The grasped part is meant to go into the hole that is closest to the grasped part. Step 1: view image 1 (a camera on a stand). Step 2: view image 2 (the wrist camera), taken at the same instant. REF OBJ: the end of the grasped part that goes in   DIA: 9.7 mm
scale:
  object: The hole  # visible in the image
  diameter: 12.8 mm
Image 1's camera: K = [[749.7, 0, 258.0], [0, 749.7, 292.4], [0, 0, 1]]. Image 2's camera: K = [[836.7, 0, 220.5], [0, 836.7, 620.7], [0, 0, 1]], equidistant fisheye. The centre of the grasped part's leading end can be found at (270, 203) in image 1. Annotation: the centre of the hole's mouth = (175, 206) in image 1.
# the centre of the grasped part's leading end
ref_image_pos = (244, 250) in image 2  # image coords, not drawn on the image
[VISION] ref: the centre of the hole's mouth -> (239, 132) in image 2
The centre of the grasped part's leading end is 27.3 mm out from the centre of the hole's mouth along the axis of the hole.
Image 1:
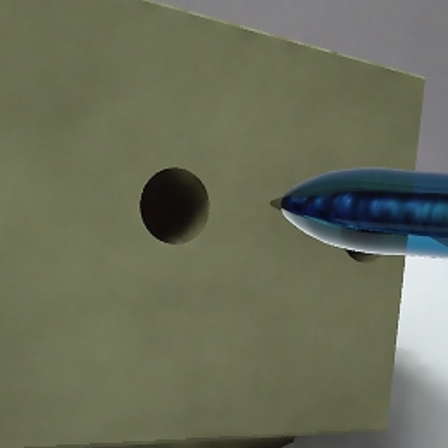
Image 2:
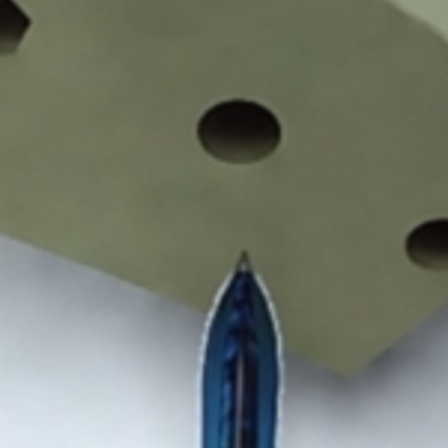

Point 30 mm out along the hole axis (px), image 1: (271, 206)
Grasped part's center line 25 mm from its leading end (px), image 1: (397, 212)
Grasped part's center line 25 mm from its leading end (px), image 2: (239, 405)
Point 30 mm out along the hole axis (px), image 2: (231, 263)
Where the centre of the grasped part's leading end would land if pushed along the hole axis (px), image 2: (249, 134)
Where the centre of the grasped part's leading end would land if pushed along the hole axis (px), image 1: (184, 203)
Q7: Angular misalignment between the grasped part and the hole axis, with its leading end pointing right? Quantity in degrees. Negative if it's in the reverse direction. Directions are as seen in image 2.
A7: -1
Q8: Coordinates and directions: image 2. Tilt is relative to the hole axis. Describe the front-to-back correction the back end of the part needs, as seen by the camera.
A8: Leaning toward the camera
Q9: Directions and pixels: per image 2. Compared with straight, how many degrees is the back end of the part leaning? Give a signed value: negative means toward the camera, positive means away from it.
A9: +3°
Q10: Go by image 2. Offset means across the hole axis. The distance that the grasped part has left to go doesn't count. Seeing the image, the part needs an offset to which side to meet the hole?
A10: The left
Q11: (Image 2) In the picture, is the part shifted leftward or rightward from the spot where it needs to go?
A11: It's shifted rightward.
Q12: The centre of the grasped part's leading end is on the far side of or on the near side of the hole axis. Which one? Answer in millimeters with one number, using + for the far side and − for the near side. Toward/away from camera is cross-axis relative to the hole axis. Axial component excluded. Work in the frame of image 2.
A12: +0.2
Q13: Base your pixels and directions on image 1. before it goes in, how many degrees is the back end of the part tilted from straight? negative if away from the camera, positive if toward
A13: -2°
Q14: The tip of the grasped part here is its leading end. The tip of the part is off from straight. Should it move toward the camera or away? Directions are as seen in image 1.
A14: away
